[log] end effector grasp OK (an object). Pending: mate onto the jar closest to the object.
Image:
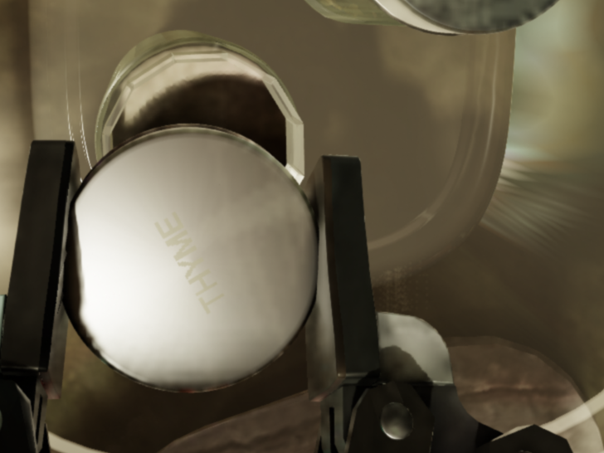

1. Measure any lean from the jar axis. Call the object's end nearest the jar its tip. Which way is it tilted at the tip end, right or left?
right
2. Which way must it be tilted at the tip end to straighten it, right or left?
left
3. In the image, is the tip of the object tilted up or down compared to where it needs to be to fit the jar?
down
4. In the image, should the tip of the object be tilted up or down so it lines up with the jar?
up
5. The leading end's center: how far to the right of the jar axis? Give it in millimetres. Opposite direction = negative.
-3.3
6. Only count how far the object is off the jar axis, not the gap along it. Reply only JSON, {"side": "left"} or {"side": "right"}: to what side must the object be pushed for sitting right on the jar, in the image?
{"side": "right"}
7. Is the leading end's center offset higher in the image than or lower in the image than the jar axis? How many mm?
16.0 mm lower
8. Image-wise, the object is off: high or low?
Low
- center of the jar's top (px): (204,155)
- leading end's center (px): (188,247)
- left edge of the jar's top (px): (100,157)
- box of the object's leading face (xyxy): [63, 123, 311, 369]
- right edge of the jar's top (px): (306,153)
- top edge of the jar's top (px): (204,51)
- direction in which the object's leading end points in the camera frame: [-0.08, -0.05, 1.00]
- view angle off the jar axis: 11°
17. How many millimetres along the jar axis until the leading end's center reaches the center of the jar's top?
Can't tell exactly from nearly end-on: about 0 to 8 mm. A side view would help.
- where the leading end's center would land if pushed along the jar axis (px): (187,240)
